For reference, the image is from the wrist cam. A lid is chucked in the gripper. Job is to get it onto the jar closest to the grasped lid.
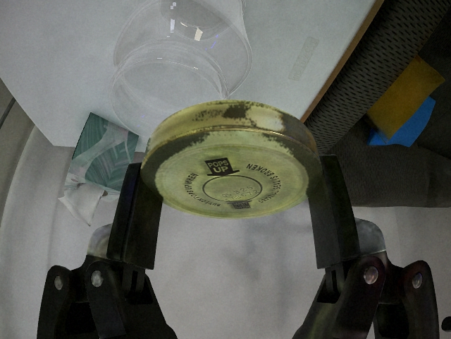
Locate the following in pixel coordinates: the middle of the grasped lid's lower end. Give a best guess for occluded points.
(231, 166)

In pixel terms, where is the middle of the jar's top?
(165, 110)

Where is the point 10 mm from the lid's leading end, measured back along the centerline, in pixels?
(231, 189)

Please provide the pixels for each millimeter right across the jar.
2.0

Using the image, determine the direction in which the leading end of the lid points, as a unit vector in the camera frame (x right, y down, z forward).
[0.02, -0.85, 0.53]

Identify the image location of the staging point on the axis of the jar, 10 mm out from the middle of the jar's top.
(160, 127)

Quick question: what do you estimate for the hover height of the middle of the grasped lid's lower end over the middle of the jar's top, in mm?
29.6 mm

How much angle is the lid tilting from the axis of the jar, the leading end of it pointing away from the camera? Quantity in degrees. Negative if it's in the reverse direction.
6

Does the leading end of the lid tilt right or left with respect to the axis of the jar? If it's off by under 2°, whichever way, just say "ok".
ok

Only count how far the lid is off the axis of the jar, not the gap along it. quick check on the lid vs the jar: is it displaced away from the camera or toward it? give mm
toward the camera, 6.9 mm

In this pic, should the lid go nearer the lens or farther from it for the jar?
Farther

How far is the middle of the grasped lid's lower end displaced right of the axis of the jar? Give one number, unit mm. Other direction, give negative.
31.3

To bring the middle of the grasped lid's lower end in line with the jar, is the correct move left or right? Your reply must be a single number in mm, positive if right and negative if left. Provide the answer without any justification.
-31.3
